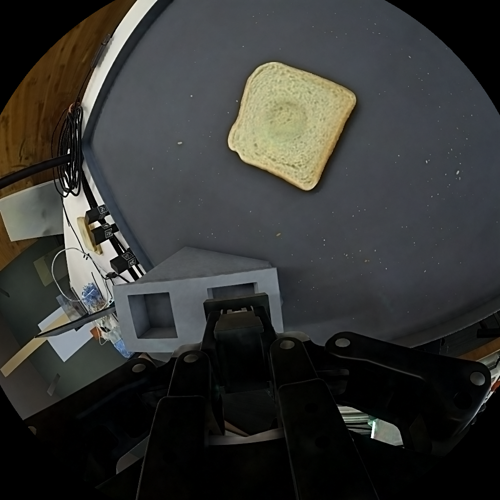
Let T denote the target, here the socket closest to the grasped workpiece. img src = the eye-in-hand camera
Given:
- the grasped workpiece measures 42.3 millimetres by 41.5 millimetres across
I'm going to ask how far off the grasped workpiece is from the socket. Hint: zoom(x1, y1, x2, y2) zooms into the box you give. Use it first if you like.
zoom(160, 210, 310, 360)
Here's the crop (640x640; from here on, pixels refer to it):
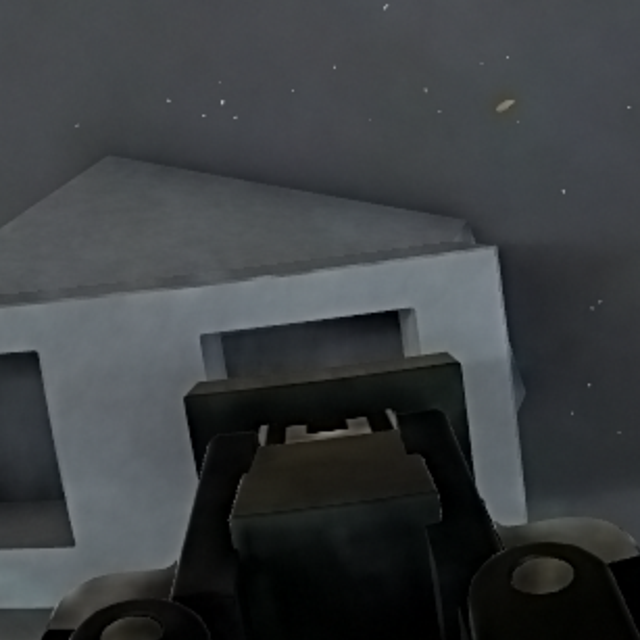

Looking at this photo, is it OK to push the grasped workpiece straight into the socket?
Not yet. Shift the grasped workpiece 2.0 mm to the left and 2.2 mm toward the top of the picture. Then push it straight in.

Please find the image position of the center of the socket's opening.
[322, 425]

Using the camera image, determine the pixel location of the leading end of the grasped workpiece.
[339, 486]

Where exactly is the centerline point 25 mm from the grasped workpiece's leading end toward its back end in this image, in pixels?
[344, 537]

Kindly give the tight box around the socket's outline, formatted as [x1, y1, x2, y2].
[199, 306, 441, 535]

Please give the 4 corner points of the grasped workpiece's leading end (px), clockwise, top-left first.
[197, 381], [449, 350], [476, 577], [235, 609]

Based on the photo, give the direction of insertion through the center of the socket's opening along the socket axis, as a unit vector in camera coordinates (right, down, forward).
[-0.09, 0.07, 0.99]

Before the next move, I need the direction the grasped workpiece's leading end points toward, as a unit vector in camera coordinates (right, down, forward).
[-0.08, 0.09, 0.99]

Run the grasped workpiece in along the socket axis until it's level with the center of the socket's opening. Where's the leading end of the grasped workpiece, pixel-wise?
[332, 435]

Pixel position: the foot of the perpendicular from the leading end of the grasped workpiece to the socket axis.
[327, 474]
